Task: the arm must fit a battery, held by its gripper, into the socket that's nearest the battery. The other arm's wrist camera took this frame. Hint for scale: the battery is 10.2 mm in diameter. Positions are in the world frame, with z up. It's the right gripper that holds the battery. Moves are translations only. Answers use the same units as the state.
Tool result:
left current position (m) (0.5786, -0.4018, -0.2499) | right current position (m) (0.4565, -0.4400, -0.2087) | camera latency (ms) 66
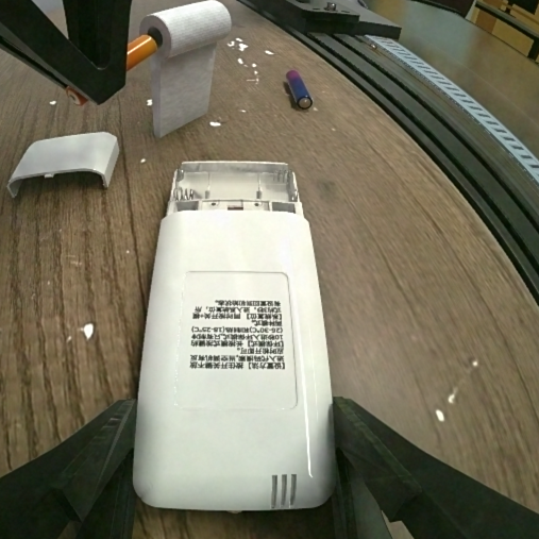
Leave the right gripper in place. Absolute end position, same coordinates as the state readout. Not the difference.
(0.4565, -0.4400, -0.2087)
